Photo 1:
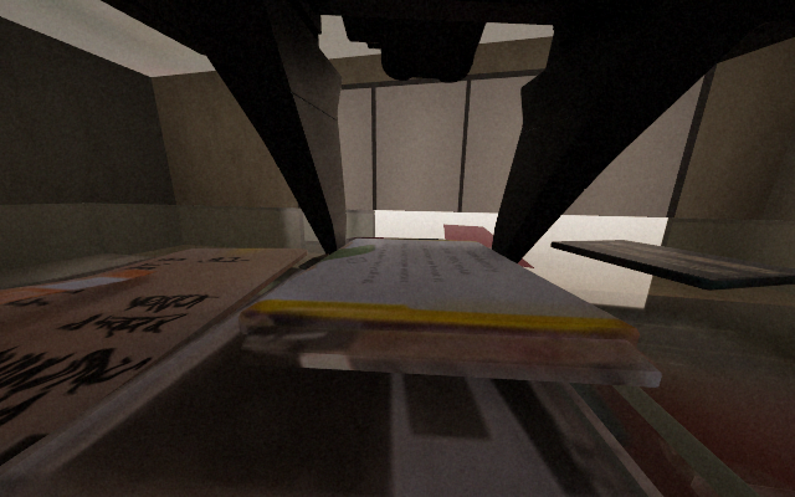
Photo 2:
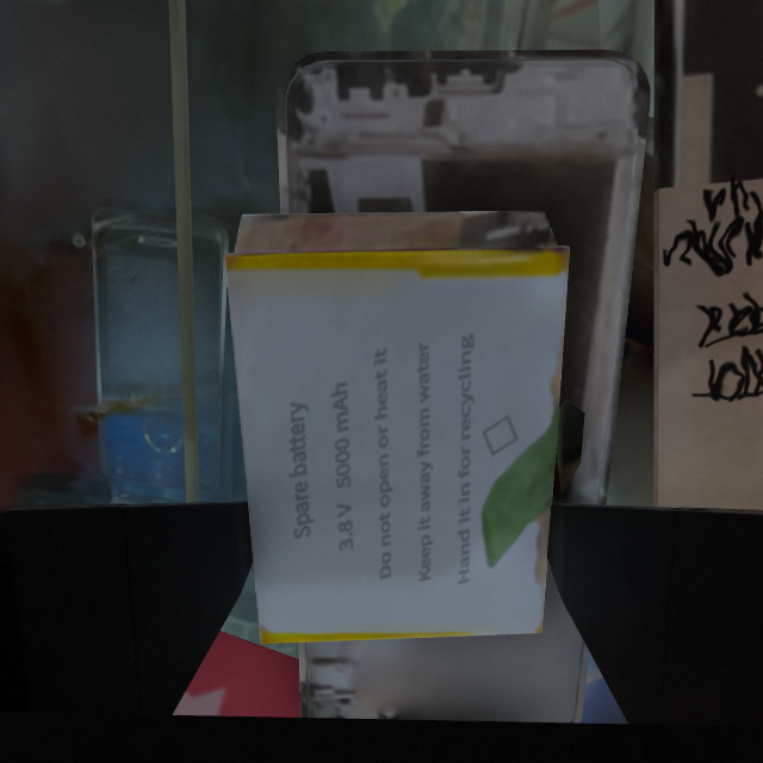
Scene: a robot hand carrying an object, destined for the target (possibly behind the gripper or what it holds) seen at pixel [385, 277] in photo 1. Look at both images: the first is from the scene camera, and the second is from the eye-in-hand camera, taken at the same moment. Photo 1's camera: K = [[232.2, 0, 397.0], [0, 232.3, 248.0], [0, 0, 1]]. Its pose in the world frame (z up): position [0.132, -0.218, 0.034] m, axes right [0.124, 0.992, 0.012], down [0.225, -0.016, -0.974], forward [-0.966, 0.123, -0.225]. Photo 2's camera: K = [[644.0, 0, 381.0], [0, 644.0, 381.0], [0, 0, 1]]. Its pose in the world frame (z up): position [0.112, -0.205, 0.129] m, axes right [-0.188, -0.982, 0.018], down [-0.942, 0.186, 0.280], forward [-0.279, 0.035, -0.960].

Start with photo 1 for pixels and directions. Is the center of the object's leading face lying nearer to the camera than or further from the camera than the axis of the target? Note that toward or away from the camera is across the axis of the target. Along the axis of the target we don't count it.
nearer

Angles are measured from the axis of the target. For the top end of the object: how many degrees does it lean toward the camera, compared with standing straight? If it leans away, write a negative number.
-2°

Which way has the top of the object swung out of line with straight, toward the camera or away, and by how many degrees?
Away from the camera, 2°

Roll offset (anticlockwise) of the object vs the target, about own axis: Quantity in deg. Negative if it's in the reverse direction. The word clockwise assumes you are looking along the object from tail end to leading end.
1

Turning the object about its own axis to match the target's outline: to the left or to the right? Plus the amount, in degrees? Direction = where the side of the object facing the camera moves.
left, 1°

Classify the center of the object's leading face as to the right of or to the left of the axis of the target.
right
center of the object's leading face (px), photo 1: (419, 274)
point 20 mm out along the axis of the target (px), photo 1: (385, 218)
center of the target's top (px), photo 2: (452, 455)
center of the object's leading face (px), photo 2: (399, 442)
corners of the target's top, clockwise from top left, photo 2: (271, 46), (660, 48), (582, 749), (301, 753)
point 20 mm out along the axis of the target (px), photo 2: (466, 500)
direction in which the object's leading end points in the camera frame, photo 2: [-0.01, -0.32, 0.95]
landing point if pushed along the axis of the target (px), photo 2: (398, 437)
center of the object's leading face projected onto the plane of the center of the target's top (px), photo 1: (418, 283)
